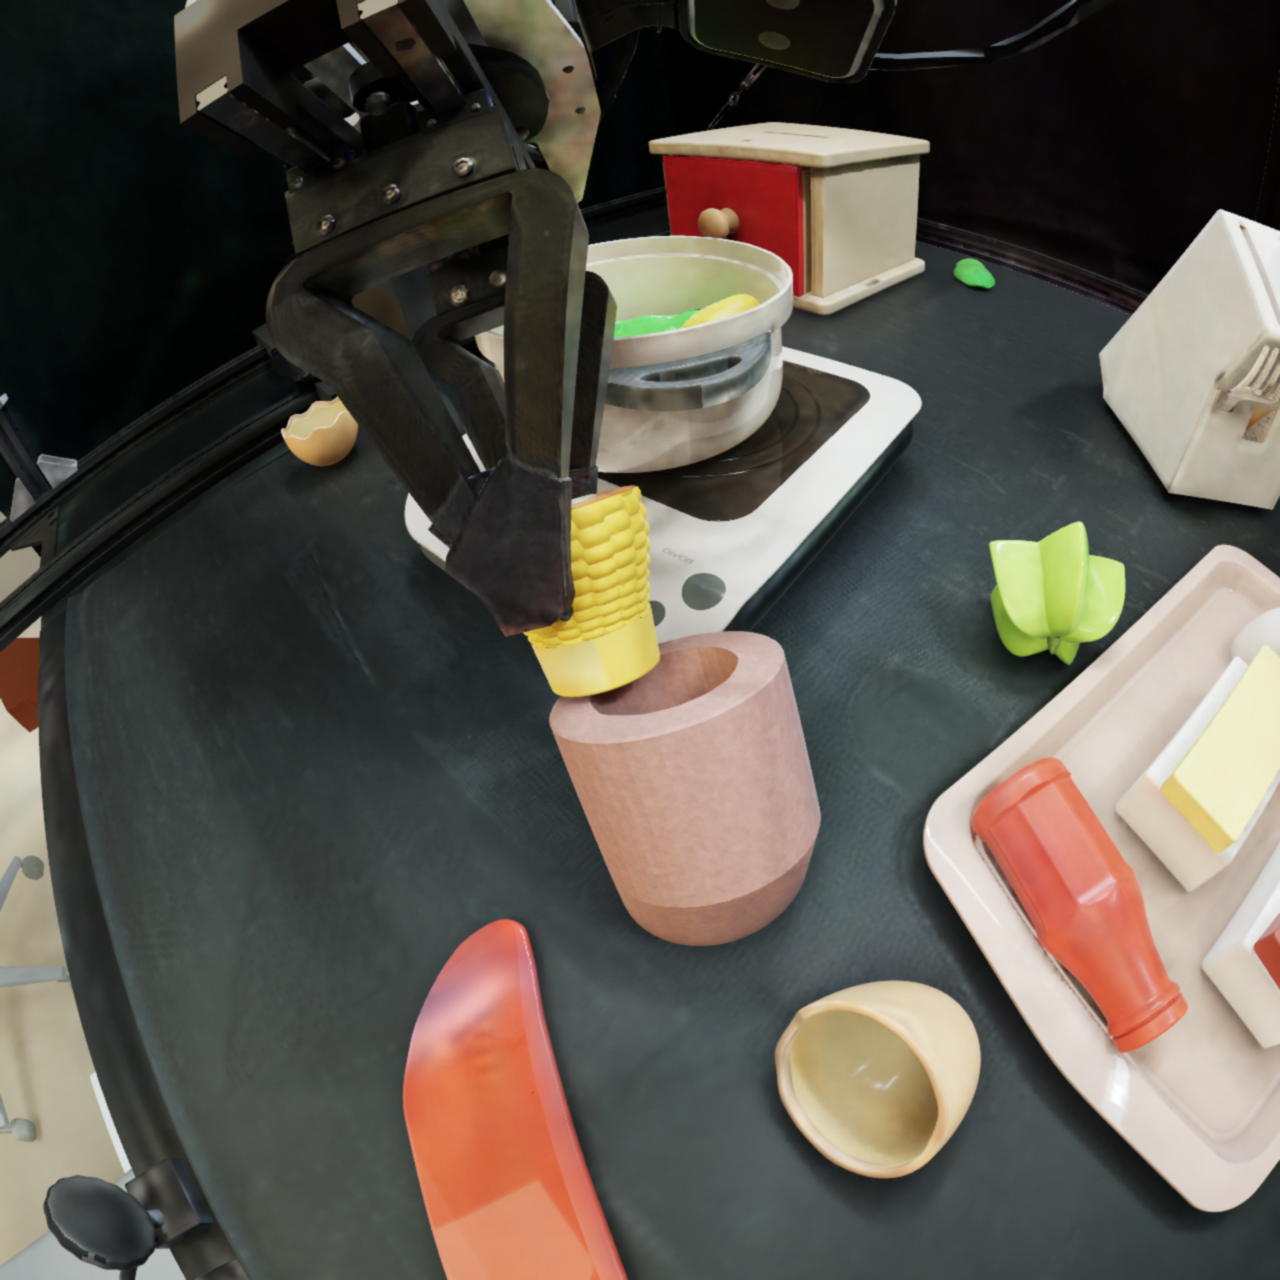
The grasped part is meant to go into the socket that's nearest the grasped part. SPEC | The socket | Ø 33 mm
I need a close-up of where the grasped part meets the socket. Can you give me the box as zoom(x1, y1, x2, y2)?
zoom(430, 420, 830, 820)
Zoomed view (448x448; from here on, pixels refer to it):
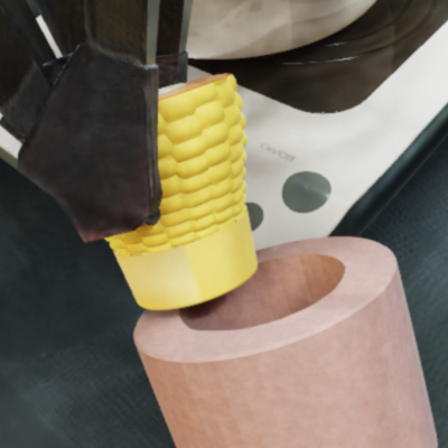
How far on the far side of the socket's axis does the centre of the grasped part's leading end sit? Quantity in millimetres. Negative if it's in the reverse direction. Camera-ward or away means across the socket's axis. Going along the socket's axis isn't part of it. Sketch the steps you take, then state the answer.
Leading end at (197, 283), socket at (261, 289)
Gap along the axis ≈ 1.2 mm
Pushed straight in, it lands at (199, 289)
Its miss has a component of 20.3 px to the far side
Scale that way ≈ 1.67 px/mm
Offset = 20.3 / 1.67 = 12.2 mm
=> 12.2
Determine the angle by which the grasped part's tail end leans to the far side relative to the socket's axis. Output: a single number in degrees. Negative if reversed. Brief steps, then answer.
If it were straight, the grasped part would be seen about 72° from end-on
It's seen about 72° from end-on
Its tail end leans 72 - 72 = 0°
=> 0
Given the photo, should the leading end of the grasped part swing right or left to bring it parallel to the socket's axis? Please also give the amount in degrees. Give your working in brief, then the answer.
Leading end at (197, 283)
20 mm back along its center line: (168, 192)
If it were straight, that would be at (166, 192)
The difference has a component of 1.7 px right
At about 5.04 px/mm, that's 1.7 / 5.04 = 0.3 mm
Its tail end leans asin(0.3 / 20) = 1° that way, so its leading end points left
=> right, 1 degree
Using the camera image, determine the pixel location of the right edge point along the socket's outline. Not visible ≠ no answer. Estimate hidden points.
(344, 262)
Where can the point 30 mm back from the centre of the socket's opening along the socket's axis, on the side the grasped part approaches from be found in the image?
(214, 139)
